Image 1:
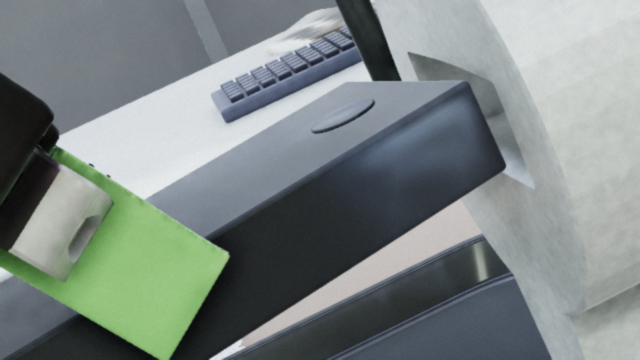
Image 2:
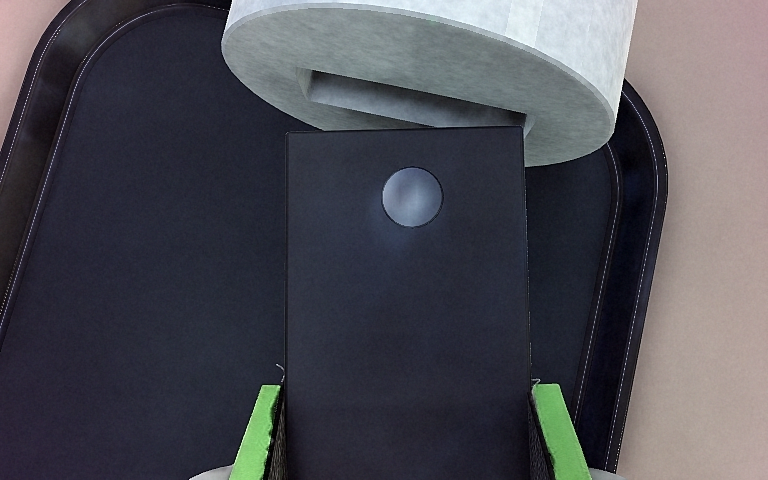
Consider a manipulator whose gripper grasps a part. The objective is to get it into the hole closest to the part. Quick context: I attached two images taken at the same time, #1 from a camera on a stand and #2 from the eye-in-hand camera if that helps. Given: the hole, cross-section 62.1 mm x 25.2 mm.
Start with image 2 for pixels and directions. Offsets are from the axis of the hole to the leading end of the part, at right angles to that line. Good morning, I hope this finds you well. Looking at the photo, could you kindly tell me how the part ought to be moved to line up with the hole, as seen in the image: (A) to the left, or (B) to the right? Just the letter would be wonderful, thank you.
B
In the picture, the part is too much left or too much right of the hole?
Too much left
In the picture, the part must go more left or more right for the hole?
More right
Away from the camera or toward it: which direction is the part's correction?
Away from the camera.
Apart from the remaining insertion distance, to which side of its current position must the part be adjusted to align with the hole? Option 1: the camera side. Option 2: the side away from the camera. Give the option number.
2
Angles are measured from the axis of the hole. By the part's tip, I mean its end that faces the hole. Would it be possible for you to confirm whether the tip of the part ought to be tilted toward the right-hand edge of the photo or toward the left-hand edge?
It ought to be tilted toward the right-hand edge.
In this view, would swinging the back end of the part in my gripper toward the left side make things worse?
No
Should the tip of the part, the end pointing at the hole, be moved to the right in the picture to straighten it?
Yes
